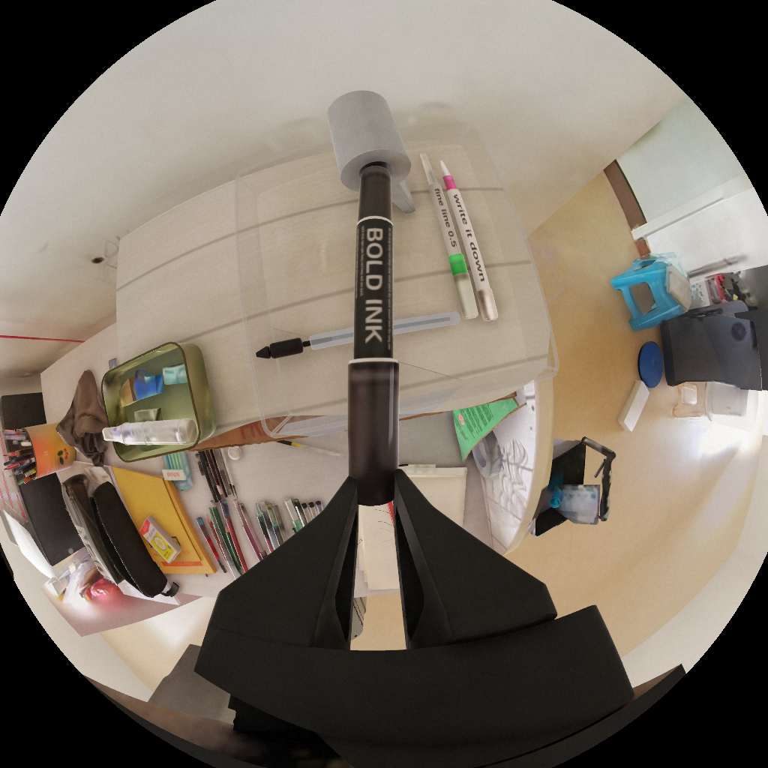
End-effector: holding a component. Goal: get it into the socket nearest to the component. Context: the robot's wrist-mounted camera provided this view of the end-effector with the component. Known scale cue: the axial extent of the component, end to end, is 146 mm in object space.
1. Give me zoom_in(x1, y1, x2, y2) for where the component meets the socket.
zoom_in(290, 120, 460, 290)
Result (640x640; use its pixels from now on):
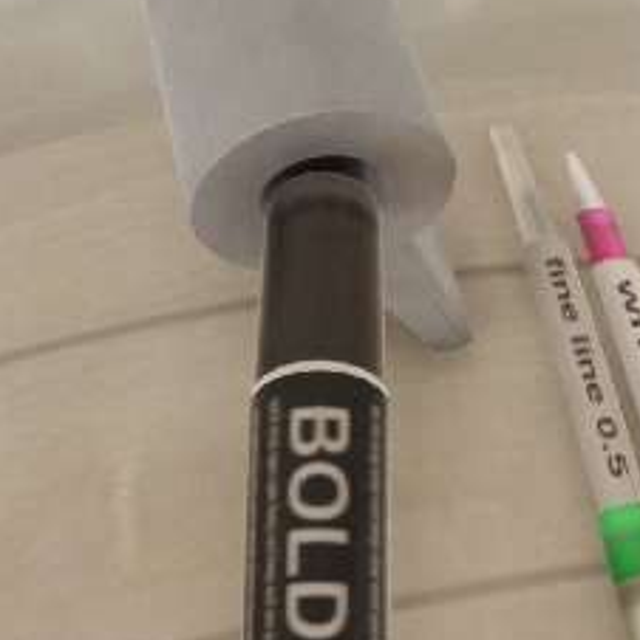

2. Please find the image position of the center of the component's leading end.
x=325, y=198

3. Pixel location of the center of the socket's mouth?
x=324, y=198

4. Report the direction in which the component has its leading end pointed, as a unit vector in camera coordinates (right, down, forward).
[0.00, -1.00, 0.02]

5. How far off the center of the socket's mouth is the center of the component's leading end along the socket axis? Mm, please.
5 mm

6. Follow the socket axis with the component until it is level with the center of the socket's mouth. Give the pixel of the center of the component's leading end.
x=318, y=173

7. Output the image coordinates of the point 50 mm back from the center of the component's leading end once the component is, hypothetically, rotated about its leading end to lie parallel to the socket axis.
x=416, y=533

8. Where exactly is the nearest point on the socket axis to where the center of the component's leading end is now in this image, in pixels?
x=331, y=222

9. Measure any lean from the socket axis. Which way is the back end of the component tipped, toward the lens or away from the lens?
Toward the lens

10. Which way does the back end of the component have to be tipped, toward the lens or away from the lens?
Away from the lens

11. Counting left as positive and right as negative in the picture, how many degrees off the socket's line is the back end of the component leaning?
11.5°

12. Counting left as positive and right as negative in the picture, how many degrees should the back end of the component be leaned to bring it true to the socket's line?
-11.5°

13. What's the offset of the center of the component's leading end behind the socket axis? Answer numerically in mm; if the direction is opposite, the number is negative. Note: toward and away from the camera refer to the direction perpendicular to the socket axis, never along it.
-6

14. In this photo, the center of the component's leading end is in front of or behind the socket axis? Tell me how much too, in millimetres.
in front, 6 mm
